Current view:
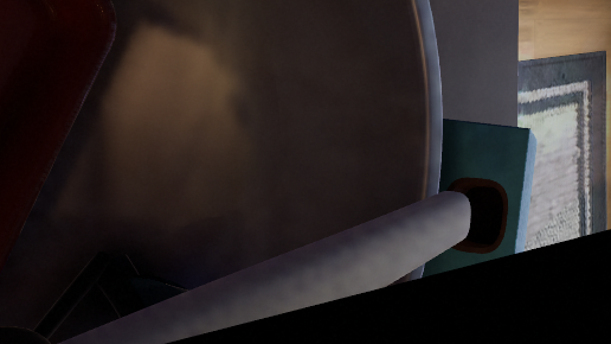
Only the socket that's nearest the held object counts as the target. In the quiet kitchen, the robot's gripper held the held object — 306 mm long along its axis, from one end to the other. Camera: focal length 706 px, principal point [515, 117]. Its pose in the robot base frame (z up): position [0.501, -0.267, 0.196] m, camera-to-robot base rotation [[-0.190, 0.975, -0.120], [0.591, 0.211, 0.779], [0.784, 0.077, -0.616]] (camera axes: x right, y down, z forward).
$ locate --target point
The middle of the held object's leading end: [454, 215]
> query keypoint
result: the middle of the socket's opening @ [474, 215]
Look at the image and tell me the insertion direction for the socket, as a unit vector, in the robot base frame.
[0.00, 0.85, -0.52]

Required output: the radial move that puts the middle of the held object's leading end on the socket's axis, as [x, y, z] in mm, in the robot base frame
[-0.1, 0.0, 0.0]

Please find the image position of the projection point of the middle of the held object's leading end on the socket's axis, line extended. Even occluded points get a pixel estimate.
[454, 214]

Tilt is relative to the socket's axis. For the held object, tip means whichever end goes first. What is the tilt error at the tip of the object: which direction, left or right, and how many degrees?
Right, 14°

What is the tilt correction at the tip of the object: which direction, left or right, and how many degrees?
Left, 14°

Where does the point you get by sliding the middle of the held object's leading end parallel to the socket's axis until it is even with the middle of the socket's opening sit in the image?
[474, 215]

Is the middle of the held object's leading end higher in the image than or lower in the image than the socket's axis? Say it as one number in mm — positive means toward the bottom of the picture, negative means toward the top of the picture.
+0.1

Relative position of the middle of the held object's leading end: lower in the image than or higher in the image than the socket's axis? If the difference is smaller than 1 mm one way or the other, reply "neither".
neither

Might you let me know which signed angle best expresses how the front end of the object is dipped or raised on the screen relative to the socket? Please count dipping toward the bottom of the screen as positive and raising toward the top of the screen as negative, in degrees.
-11°

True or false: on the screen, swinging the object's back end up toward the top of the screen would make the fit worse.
False

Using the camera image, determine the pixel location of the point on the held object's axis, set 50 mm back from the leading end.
[323, 275]

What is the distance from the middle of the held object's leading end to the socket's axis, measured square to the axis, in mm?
0.1 mm

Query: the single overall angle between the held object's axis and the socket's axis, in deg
18°
